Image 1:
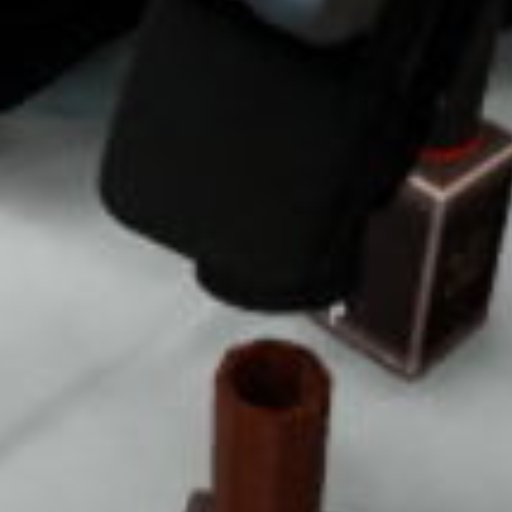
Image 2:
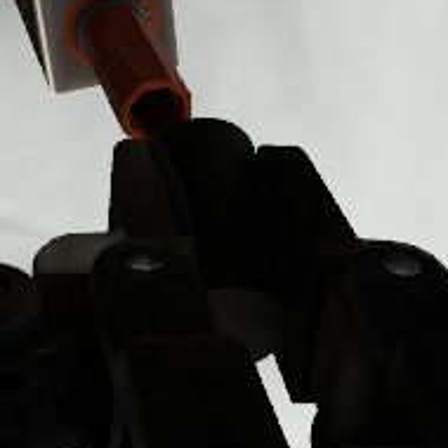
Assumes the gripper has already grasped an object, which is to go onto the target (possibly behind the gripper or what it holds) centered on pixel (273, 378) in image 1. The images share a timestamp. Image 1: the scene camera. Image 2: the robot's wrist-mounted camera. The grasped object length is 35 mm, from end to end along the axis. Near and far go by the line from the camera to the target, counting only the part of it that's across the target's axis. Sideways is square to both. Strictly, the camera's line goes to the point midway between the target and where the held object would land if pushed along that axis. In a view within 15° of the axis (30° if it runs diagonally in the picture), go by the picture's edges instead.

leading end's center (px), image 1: (280, 272)
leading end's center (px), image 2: (200, 159)
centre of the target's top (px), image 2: (157, 113)
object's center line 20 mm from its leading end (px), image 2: (214, 252)
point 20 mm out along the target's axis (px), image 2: (192, 179)
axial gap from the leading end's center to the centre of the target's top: 16.1 mm
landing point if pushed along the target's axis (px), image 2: (172, 107)
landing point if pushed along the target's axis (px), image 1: (271, 395)

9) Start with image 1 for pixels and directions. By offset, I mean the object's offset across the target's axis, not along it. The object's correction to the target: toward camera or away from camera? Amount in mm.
Away from camera, 2.6 mm.

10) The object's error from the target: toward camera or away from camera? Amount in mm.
Toward camera, 2.6 mm.

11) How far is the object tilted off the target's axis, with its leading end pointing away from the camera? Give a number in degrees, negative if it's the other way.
-12.2

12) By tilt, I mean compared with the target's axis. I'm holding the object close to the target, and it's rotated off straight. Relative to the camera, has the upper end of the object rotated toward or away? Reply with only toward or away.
away

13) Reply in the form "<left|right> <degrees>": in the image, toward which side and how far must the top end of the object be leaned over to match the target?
right 3.9

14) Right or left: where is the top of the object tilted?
left
